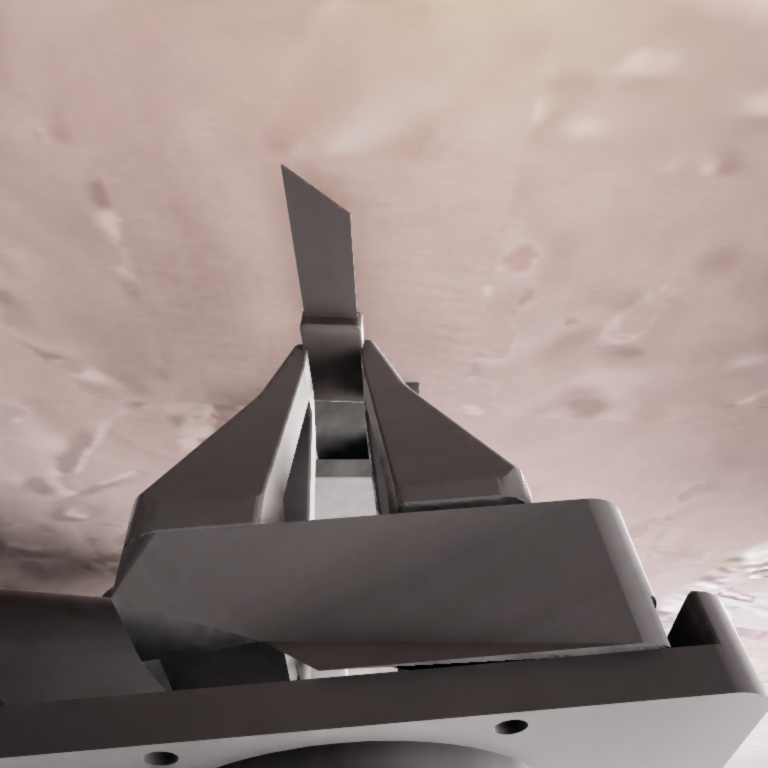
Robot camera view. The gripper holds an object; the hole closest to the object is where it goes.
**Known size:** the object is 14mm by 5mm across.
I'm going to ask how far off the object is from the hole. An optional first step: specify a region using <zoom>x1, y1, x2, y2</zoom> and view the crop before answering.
<zoom>190, 240, 460, 510</zoom>
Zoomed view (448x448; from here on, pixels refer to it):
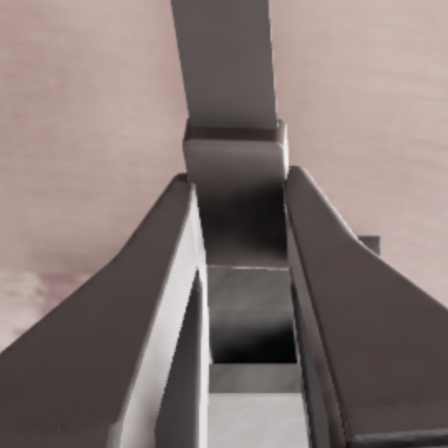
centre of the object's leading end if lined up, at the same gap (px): [251, 274]
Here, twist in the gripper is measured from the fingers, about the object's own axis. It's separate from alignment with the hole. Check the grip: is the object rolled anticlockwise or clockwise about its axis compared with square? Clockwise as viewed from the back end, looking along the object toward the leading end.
clockwise
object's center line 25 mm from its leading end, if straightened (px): [236, 152]
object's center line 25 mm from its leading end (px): [236, 152]
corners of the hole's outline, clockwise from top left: [203, 310], [317, 310], [316, 363], [198, 363]
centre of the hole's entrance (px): [258, 337]
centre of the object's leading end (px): [248, 257]
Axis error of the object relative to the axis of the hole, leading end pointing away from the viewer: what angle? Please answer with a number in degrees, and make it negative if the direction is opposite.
-0.1
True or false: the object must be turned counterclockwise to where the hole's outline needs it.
True
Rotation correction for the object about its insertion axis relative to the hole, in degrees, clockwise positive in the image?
-2.5
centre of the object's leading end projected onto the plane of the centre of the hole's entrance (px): [255, 321]
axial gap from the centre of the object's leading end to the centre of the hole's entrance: 18 mm
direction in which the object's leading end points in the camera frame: [0.02, 0.60, 0.80]
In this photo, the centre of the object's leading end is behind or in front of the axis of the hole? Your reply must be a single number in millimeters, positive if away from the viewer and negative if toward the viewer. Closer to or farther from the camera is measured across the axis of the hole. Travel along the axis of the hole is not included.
3
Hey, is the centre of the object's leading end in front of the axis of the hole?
no
